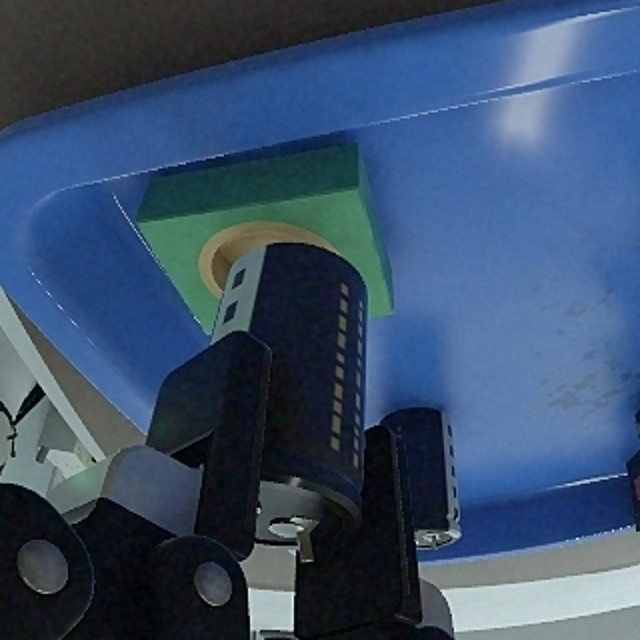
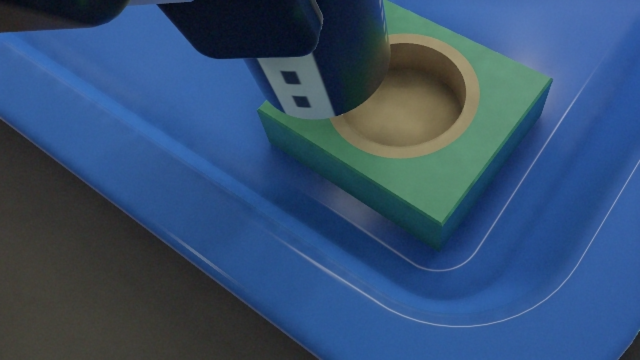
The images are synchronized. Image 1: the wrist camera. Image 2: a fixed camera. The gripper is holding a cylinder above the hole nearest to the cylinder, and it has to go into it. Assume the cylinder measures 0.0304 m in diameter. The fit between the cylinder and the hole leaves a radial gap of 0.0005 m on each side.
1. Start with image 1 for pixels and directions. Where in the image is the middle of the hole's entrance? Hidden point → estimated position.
(272, 274)
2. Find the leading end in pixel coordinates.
(296, 292)
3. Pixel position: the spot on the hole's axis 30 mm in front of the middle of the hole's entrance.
(259, 376)
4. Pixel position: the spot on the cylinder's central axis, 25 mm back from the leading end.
(283, 387)
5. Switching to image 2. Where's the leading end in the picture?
(322, 60)
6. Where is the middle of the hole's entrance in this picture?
(400, 92)
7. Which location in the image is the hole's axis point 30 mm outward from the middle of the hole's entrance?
(398, 3)
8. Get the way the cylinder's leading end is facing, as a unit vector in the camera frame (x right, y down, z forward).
[0.20, 0.38, 0.90]
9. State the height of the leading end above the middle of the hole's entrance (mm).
18.0
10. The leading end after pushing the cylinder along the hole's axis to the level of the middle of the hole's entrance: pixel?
(332, 107)
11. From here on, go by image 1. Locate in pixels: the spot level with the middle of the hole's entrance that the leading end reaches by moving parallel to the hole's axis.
(301, 232)
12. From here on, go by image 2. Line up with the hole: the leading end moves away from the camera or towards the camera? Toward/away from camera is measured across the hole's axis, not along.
Away
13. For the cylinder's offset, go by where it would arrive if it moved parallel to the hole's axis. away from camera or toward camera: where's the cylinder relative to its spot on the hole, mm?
toward camera, 2.0 mm
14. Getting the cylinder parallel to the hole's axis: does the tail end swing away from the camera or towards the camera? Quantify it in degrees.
5° away
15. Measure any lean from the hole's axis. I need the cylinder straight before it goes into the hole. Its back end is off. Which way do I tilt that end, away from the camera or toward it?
Away from the camera.
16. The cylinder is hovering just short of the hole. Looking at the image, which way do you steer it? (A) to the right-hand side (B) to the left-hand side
A
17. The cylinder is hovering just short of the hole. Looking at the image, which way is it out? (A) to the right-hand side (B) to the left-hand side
B
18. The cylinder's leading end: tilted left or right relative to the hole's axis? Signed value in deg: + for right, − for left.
+4
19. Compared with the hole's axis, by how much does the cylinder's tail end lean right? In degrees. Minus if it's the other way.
-4
